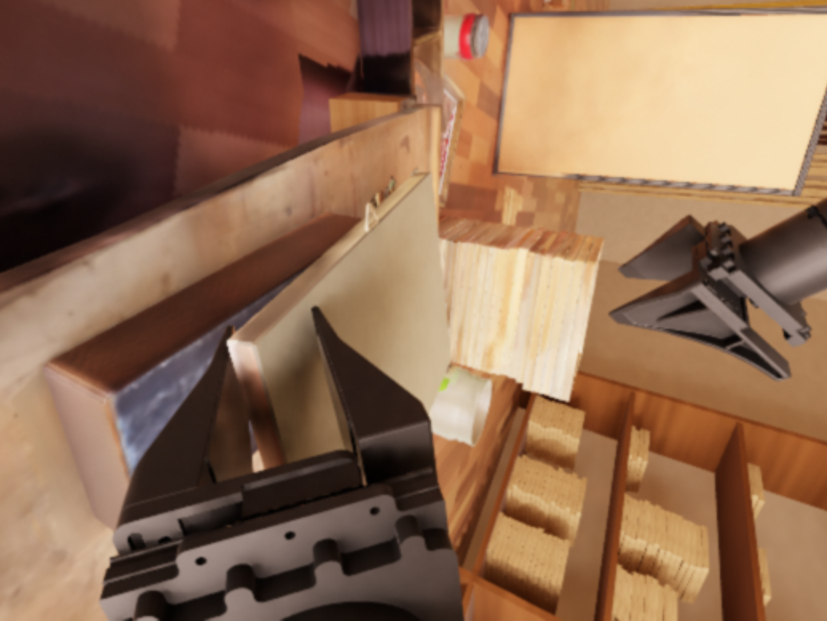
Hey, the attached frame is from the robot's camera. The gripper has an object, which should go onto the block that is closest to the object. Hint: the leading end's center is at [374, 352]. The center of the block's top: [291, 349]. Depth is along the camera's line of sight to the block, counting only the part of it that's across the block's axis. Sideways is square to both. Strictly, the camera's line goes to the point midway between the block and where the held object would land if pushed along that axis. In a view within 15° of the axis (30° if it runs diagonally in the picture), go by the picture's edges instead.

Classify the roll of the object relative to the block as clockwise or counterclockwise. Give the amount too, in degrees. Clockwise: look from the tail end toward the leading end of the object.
Counterclockwise, 1.4°
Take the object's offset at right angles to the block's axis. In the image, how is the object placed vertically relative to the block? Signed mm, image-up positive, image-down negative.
+14.6 mm
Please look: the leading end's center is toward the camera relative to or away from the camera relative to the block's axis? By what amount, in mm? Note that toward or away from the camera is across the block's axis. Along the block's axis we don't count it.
Away, 4.7 mm
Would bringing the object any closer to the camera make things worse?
No
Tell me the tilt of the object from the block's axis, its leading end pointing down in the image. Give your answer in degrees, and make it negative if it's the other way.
+10.2
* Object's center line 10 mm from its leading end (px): [389, 354]
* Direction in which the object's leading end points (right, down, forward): [-0.91, -0.01, 0.43]
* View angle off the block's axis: 57.7°
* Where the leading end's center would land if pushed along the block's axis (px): [302, 328]
